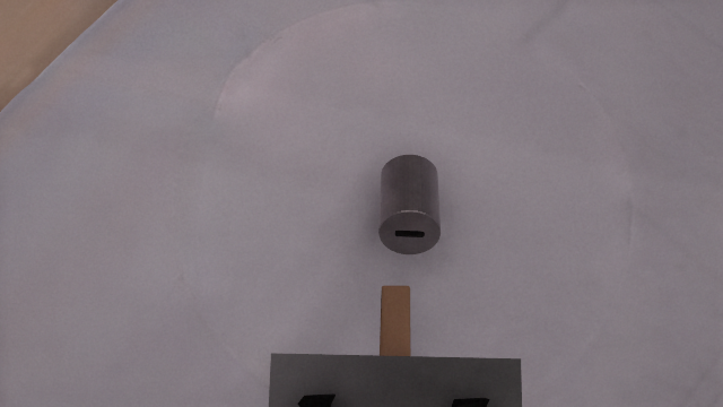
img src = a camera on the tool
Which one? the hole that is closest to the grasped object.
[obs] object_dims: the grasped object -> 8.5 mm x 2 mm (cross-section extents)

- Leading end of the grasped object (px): [395, 286]
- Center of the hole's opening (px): [409, 233]
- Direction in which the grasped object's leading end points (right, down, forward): [0.04, -0.69, 0.72]
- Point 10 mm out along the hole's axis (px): [409, 257]
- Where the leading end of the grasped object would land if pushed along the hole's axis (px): [396, 246]
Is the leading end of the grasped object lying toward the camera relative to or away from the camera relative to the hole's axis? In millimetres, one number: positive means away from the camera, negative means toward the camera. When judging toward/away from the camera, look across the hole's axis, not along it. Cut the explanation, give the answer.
5.5
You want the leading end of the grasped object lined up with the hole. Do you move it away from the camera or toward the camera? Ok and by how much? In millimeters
Toward, 5.5 mm
